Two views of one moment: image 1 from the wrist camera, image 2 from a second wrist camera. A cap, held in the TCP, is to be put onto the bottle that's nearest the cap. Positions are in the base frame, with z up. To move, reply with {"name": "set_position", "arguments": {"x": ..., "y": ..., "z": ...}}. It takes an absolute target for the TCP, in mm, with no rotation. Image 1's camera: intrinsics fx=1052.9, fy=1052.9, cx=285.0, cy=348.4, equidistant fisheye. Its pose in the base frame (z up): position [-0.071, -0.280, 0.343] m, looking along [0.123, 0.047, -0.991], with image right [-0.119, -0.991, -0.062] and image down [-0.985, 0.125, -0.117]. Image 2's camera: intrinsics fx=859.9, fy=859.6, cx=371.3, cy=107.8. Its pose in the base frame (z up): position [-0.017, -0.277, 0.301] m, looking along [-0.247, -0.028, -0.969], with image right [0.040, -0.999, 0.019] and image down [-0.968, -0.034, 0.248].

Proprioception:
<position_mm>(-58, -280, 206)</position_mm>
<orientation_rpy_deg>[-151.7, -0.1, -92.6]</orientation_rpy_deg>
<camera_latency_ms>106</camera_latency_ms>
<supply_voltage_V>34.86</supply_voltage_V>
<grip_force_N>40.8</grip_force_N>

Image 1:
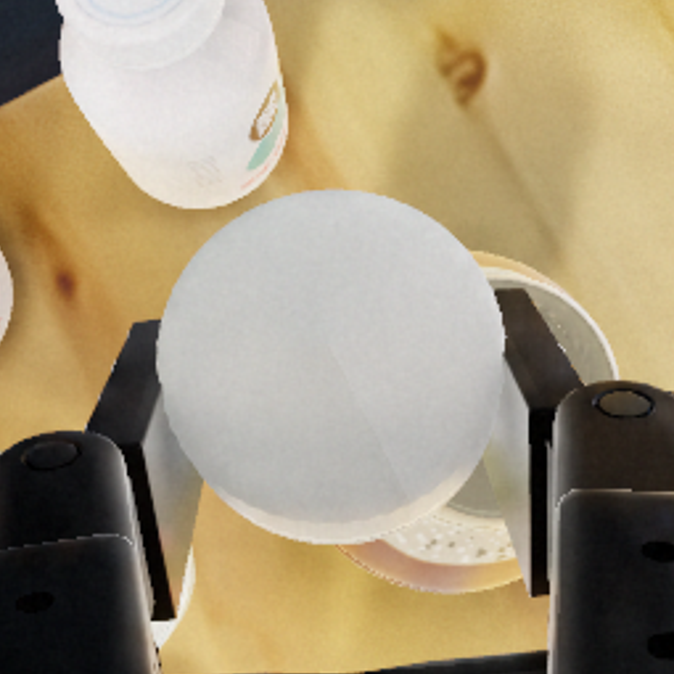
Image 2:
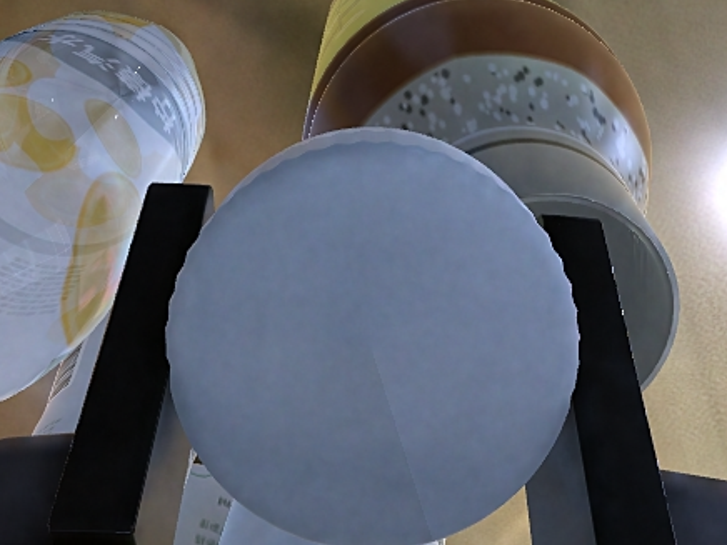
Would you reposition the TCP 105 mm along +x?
{"name": "set_position", "arguments": {"x": 47, "y": -280, "z": 206}}
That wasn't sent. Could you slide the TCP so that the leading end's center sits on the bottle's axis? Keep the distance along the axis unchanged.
{"name": "set_position", "arguments": {"x": -62, "y": -300, "z": 206}}
